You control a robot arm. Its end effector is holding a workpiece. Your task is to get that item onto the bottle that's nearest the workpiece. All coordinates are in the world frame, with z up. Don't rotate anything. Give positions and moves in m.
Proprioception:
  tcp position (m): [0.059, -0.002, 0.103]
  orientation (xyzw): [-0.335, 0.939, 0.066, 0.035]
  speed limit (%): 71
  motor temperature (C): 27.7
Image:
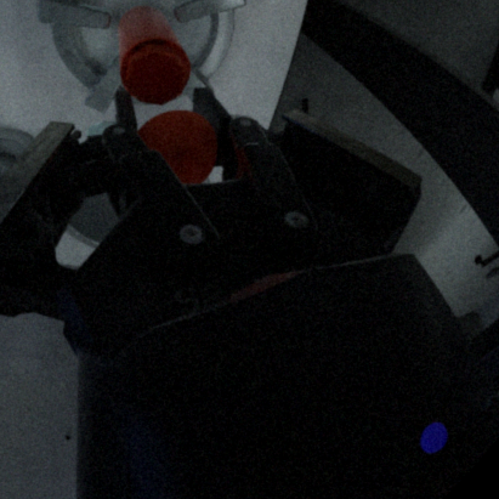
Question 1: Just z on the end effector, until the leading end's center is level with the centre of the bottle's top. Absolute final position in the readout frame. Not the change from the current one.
[0.059, -0.002, 0.070]
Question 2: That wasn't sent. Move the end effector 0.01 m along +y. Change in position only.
[0.000, 0.010, 0.000]
